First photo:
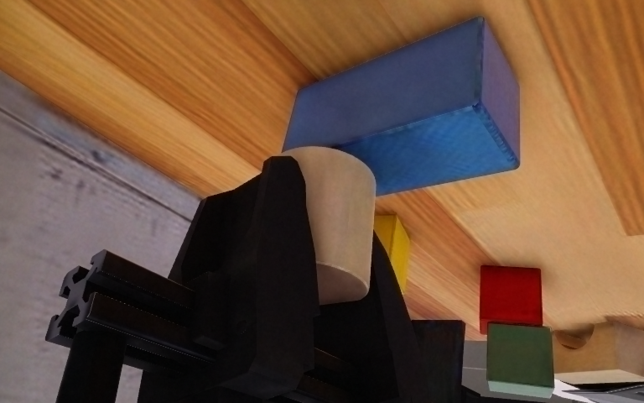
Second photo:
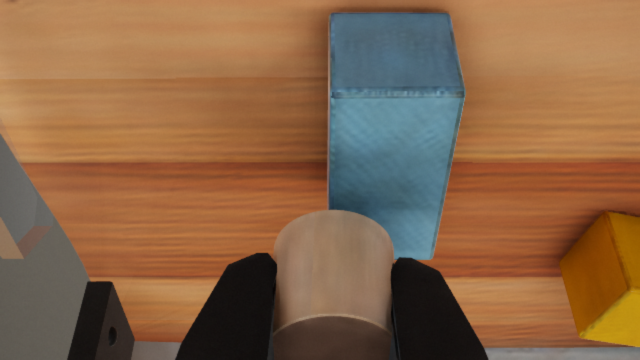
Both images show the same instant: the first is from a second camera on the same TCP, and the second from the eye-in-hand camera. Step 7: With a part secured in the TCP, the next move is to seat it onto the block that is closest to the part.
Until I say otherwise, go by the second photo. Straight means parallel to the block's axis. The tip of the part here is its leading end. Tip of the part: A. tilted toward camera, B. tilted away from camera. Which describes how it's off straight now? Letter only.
B

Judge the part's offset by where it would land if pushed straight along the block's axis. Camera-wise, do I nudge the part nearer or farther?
nearer

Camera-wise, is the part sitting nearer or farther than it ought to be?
farther

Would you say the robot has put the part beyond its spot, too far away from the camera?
Yes

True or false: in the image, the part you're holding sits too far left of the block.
True

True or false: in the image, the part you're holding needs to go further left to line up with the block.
False
